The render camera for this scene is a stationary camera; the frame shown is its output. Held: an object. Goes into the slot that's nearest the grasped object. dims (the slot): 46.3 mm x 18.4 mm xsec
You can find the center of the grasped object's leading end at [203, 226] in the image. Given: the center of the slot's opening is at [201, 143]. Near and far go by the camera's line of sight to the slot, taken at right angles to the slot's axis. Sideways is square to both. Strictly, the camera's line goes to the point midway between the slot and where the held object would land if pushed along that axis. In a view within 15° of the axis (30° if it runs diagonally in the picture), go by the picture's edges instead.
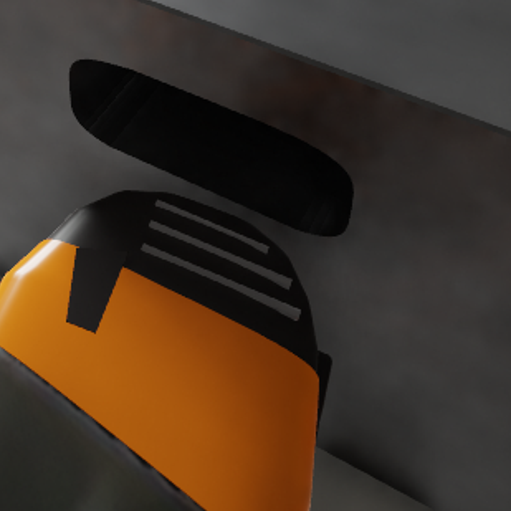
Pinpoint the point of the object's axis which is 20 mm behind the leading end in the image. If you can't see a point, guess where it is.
[157, 358]

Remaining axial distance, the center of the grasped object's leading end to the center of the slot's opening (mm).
6.0 mm

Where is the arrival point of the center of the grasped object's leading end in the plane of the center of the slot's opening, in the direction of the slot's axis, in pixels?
[221, 197]

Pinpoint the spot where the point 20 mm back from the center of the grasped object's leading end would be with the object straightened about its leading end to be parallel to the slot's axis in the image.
[133, 336]

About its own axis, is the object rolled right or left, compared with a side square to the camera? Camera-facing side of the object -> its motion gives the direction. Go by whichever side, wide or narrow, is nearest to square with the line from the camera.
left

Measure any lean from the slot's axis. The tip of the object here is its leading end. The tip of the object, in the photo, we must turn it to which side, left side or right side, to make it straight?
right

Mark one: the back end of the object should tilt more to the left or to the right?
left

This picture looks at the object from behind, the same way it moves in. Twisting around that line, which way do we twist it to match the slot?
Counterclockwise.

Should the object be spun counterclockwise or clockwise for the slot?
Counterclockwise

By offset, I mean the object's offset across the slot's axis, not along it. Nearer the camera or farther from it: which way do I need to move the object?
Nearer the camera.

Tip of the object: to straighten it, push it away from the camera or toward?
Away
